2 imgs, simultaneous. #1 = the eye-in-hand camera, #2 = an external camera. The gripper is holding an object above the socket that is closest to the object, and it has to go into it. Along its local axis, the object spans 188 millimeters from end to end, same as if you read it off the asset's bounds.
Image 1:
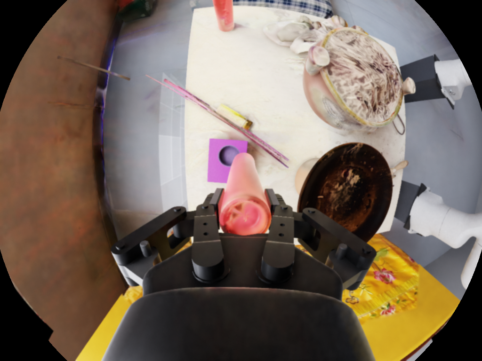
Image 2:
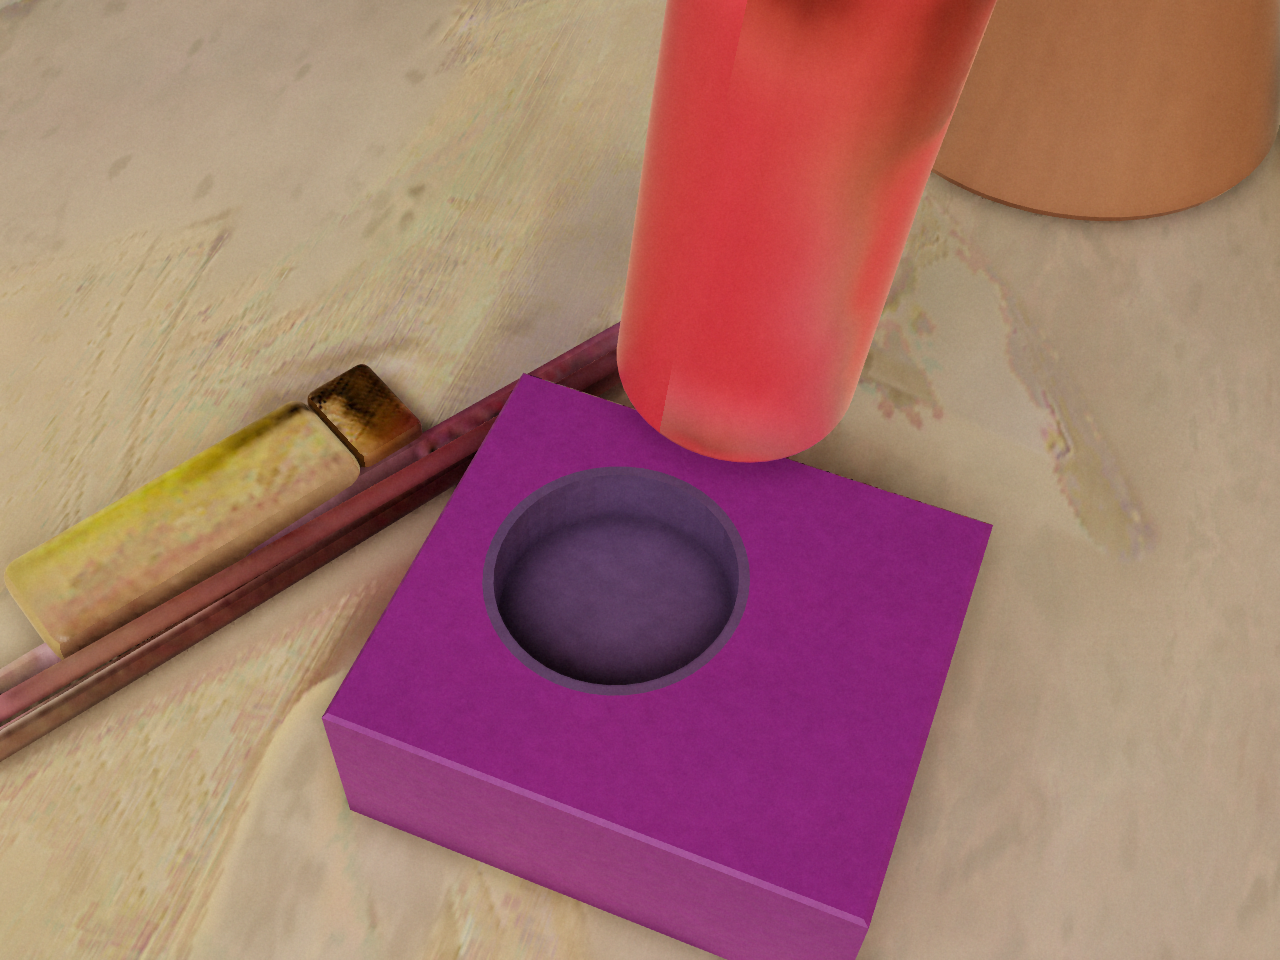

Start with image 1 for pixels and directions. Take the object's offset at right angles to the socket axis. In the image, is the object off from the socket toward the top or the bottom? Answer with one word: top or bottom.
bottom

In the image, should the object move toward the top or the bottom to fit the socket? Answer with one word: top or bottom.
top

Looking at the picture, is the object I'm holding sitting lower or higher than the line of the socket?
lower

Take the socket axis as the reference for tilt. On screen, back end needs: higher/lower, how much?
Higher, 5°

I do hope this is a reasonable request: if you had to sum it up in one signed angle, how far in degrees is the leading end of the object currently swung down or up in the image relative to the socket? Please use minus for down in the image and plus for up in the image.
+5°

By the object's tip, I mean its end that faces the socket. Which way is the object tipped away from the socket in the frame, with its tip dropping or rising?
rising

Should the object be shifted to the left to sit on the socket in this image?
Yes
